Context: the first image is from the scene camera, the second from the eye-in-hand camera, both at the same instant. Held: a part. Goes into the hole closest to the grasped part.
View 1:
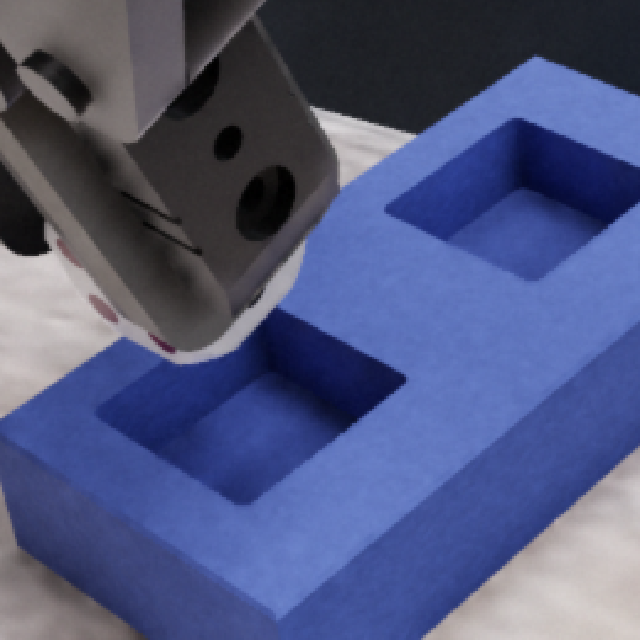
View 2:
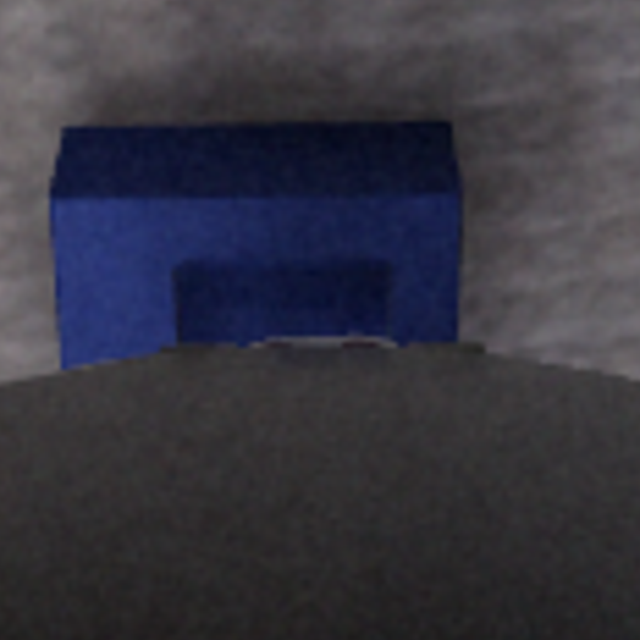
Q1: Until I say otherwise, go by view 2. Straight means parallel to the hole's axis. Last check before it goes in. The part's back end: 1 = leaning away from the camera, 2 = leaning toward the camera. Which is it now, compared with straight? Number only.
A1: 2

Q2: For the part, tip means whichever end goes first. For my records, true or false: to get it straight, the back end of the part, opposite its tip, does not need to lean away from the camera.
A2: False

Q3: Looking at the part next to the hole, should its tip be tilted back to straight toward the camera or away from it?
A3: Its tip should be tilted back toward the camera.

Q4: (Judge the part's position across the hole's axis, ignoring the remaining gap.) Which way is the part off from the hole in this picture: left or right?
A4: right

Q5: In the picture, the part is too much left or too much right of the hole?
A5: Too much right

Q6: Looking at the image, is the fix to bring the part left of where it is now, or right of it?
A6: The fix is to bring it left.

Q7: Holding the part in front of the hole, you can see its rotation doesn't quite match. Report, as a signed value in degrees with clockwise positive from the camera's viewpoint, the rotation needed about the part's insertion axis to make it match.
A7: +1.7 degrees

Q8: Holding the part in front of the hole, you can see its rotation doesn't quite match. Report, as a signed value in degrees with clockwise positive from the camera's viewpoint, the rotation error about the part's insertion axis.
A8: -1.7 degrees
